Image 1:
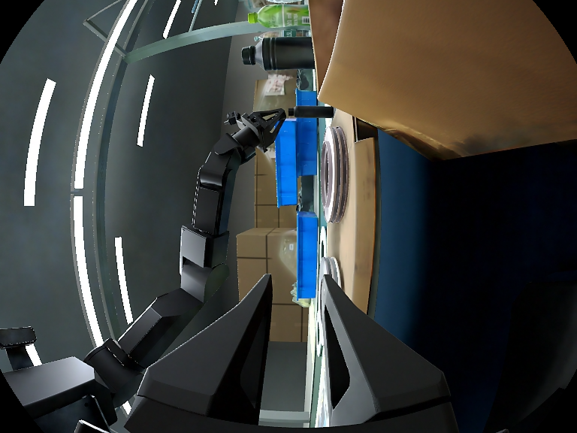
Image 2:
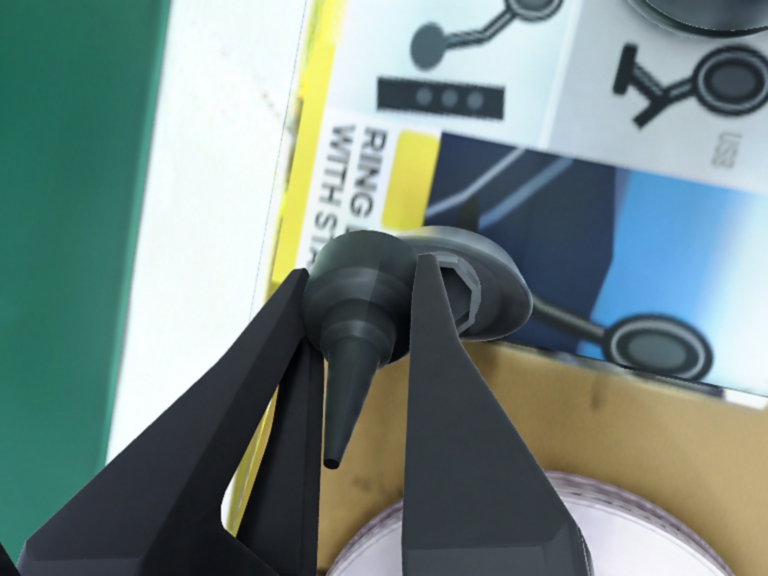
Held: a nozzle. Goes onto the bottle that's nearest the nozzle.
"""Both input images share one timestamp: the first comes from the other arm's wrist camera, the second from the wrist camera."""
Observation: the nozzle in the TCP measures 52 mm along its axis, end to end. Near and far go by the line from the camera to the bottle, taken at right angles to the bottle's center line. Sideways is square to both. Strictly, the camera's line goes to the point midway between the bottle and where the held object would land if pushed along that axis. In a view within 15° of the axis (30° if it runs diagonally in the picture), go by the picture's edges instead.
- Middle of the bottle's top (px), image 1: (288, 112)
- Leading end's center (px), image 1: (284, 113)
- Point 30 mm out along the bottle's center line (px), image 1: (276, 112)
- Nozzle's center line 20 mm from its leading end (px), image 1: (277, 116)
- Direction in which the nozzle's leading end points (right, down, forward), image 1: [0.89, -0.44, 0.08]
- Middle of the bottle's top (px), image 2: (435, 301)
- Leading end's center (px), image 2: (370, 279)
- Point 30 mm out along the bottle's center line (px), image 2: (423, 324)
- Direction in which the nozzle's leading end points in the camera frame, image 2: [0.10, -0.57, 0.82]
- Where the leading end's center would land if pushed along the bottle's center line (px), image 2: (378, 274)
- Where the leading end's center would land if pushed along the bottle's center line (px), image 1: (288, 113)

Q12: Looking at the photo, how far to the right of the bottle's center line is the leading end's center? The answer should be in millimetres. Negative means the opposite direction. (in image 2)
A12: -14

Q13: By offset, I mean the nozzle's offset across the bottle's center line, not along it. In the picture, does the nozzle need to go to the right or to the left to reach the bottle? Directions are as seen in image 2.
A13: It needs to go to the right.

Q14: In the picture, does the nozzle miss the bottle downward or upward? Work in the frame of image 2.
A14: It misses upward in the picture.

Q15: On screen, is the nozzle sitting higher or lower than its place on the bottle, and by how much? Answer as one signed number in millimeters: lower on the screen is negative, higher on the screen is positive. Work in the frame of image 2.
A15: +6 mm

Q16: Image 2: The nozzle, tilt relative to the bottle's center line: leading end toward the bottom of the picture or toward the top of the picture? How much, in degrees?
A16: 27° up

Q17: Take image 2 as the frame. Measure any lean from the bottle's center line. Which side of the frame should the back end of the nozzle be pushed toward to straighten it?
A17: Left

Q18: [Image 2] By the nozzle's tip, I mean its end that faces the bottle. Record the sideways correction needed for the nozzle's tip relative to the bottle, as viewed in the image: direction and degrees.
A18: Right, 2°

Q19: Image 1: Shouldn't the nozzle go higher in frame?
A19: Yes
